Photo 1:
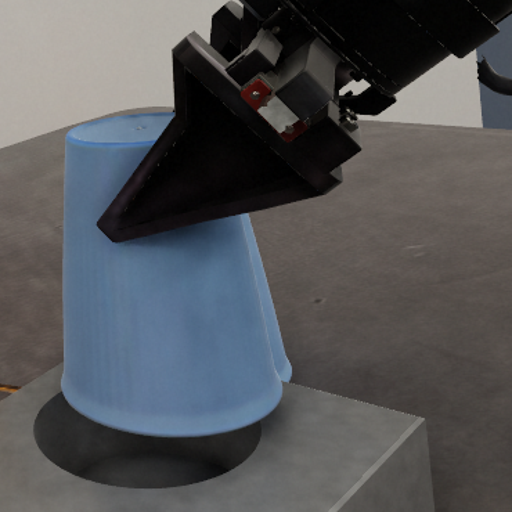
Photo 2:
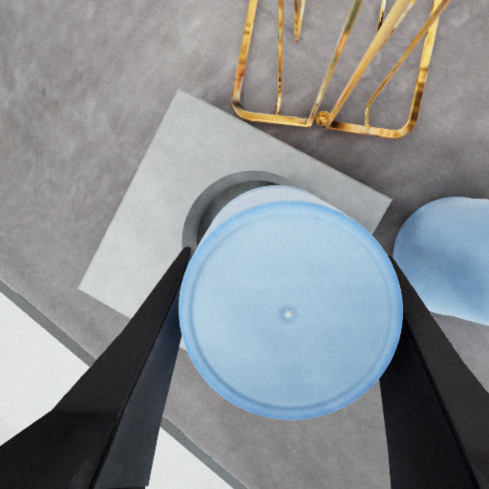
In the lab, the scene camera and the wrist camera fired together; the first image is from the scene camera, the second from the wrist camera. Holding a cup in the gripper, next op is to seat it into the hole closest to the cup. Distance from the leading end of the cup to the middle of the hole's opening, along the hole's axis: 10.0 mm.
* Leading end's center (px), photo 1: (167, 383)
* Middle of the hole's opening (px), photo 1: (142, 423)
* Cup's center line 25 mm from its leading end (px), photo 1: (160, 326)
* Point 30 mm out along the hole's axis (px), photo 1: (131, 354)
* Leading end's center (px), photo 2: (275, 260)
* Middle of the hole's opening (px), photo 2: (252, 243)
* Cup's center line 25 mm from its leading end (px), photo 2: (277, 267)
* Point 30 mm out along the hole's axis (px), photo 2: (248, 245)
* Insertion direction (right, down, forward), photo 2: [0.09, -0.04, 1.00]
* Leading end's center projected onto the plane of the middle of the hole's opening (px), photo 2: (275, 259)
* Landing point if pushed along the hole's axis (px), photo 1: (170, 406)
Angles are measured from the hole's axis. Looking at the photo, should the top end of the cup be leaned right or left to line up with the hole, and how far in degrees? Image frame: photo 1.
Left, 2°
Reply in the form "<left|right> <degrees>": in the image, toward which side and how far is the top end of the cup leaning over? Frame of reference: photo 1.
right 2
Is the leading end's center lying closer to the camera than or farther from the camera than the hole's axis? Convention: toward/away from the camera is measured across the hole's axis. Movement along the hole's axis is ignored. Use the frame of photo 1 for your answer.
Farther
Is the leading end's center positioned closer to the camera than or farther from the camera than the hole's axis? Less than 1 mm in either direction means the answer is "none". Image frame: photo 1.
Farther
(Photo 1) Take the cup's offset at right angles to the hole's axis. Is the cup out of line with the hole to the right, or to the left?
right
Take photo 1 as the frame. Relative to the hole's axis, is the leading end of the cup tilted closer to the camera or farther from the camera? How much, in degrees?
1° closer
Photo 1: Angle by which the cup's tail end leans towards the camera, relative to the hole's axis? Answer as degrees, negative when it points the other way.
-1
